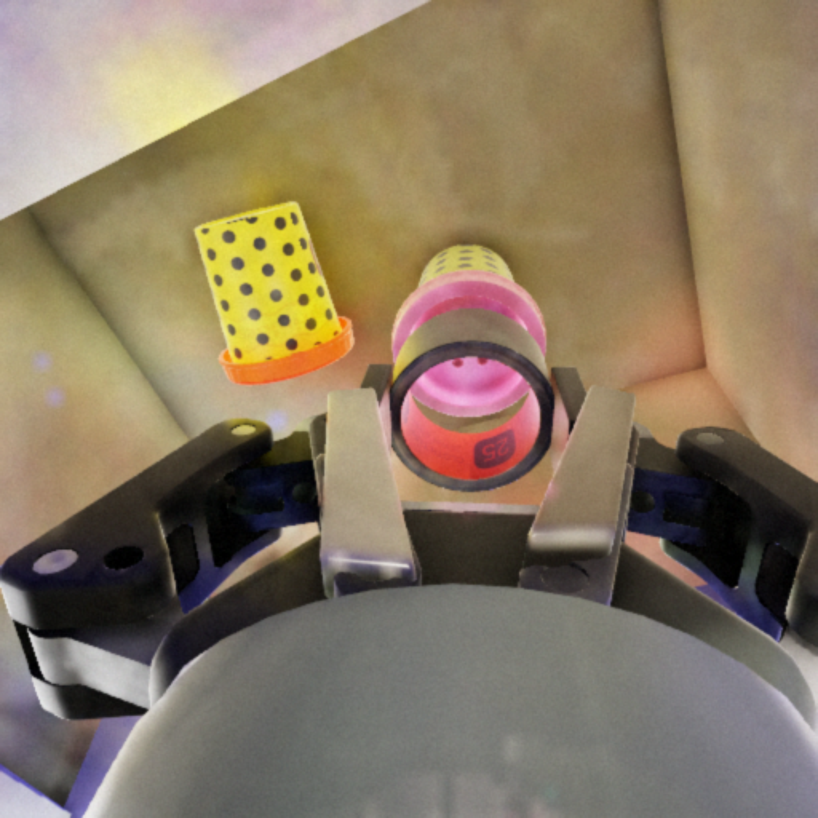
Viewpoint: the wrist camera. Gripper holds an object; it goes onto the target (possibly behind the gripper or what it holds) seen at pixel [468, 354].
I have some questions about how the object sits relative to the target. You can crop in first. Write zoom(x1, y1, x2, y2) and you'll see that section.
zoom(320, 210, 620, 510)
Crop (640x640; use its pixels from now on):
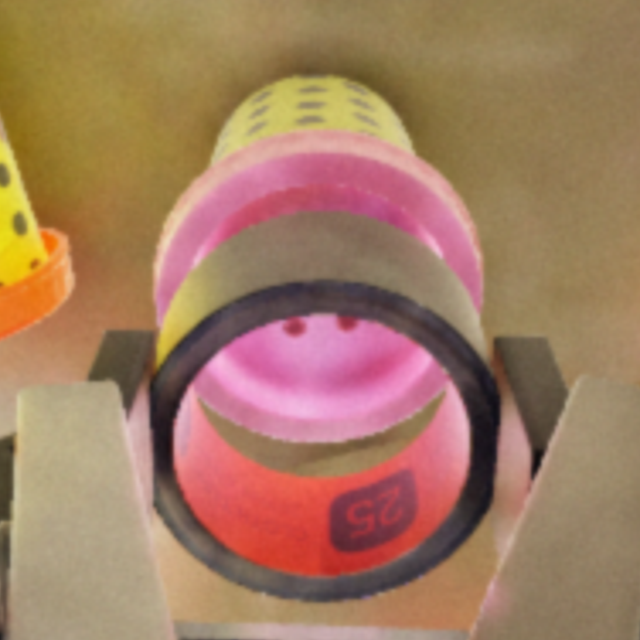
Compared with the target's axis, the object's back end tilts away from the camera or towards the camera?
towards
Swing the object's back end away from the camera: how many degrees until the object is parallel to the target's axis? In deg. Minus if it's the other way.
5
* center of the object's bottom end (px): (319, 364)
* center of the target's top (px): (317, 310)
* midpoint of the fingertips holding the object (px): (319, 401)
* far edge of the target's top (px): (322, 445)
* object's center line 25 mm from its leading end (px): (319, 448)
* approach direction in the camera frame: [0.06, -0.54, 0.84]
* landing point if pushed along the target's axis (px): (317, 305)
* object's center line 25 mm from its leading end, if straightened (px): (323, 463)
